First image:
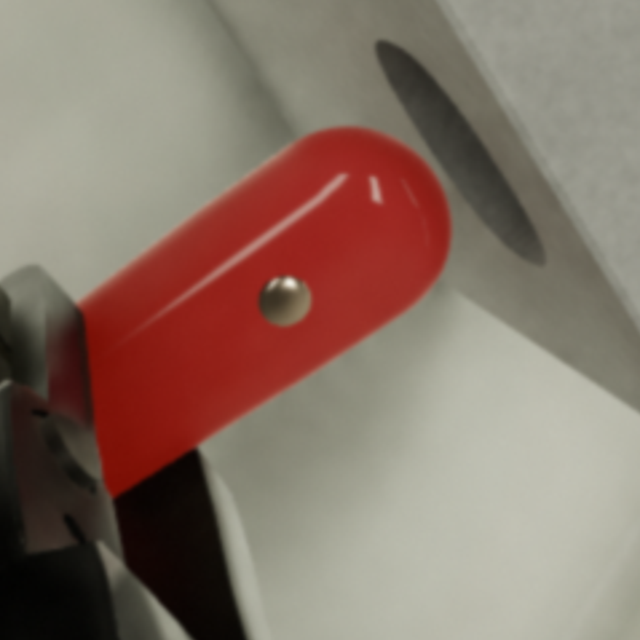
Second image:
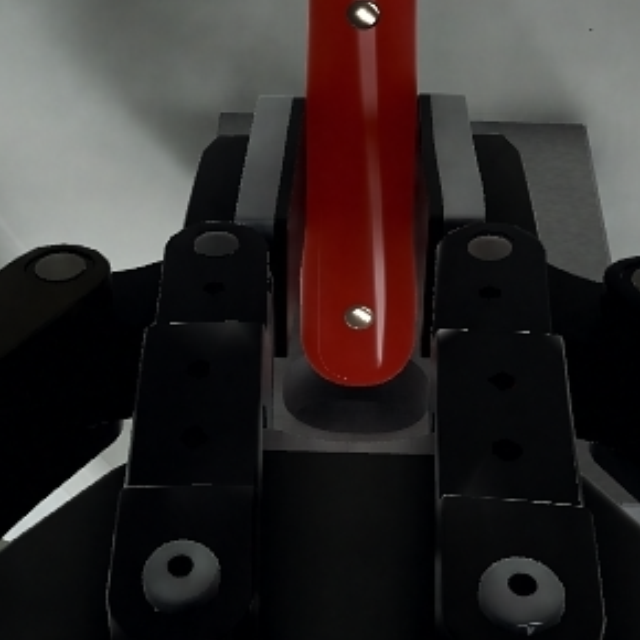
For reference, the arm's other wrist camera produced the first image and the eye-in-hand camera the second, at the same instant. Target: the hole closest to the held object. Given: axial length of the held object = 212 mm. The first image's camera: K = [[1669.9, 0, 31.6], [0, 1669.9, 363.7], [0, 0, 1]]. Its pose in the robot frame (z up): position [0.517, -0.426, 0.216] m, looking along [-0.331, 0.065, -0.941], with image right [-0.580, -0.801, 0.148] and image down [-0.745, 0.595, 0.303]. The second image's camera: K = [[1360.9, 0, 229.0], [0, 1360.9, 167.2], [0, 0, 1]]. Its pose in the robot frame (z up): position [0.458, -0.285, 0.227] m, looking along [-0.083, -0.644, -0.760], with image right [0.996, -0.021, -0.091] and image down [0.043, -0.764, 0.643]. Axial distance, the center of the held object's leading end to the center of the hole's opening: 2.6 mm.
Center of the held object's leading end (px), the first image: (433, 170)
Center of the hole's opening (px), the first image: (459, 154)
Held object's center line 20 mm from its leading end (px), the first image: (243, 300)
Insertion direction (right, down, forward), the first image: [0.80, -0.59, -0.07]
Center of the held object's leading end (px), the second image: (357, 377)
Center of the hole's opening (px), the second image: (356, 389)
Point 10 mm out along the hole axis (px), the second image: (358, 348)
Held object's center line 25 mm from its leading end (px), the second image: (359, 249)
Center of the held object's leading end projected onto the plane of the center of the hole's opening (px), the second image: (356, 387)
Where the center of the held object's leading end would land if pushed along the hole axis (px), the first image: (457, 152)
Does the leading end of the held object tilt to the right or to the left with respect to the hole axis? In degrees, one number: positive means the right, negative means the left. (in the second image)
2
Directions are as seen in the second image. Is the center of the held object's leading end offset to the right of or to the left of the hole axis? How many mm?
0 mm
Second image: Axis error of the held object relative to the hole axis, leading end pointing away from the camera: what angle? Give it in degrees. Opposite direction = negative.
-10
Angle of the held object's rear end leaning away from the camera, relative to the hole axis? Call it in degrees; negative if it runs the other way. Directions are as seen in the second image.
10
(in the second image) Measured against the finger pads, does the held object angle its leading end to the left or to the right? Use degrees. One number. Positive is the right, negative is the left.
0
